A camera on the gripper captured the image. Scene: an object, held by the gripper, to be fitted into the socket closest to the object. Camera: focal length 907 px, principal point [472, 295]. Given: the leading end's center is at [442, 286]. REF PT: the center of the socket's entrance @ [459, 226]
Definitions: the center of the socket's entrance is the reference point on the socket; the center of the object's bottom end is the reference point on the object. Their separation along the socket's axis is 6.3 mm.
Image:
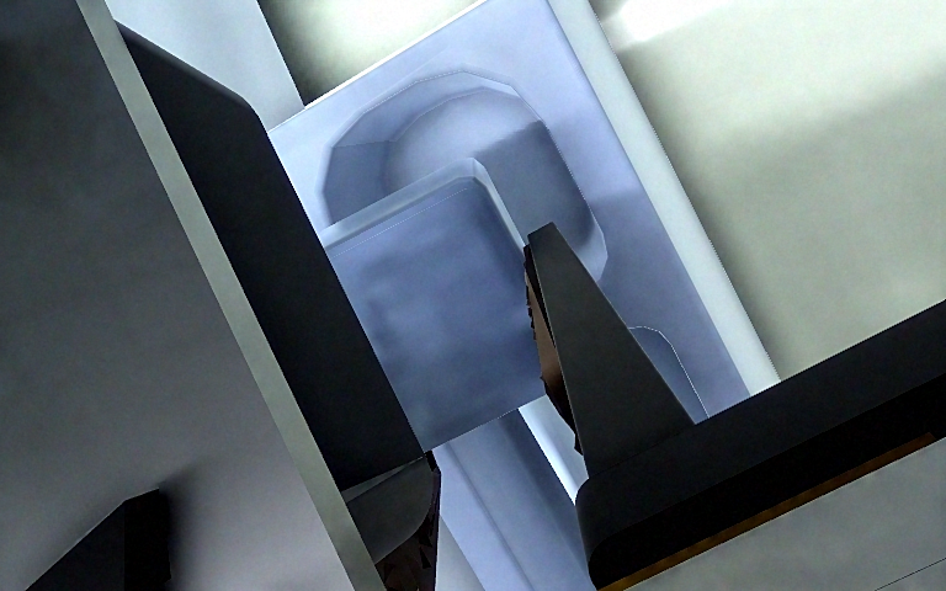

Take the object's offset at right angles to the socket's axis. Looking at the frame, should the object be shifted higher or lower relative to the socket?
Higher
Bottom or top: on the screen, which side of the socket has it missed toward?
bottom
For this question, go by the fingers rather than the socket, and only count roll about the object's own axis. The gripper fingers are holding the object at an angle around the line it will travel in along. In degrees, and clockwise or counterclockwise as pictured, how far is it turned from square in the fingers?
2 degrees, clockwise
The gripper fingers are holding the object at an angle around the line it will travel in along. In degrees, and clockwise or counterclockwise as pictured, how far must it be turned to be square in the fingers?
2 degrees, counterclockwise
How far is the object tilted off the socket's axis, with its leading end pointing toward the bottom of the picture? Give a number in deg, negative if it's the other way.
0
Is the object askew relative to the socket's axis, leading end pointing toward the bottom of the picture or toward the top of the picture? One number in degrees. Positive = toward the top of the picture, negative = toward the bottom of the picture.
0
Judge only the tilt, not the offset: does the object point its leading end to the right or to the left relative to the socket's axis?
Left
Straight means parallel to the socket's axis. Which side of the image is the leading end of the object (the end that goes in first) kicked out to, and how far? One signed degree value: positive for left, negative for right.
12°
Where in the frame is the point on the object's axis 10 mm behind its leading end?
[441, 307]
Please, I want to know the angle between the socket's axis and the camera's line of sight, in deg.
18
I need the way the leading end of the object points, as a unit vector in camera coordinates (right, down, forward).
[-0.01, -0.30, 0.95]
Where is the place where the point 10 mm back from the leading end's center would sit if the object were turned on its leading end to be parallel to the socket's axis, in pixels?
[425, 306]
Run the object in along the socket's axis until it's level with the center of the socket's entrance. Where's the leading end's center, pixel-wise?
[452, 275]
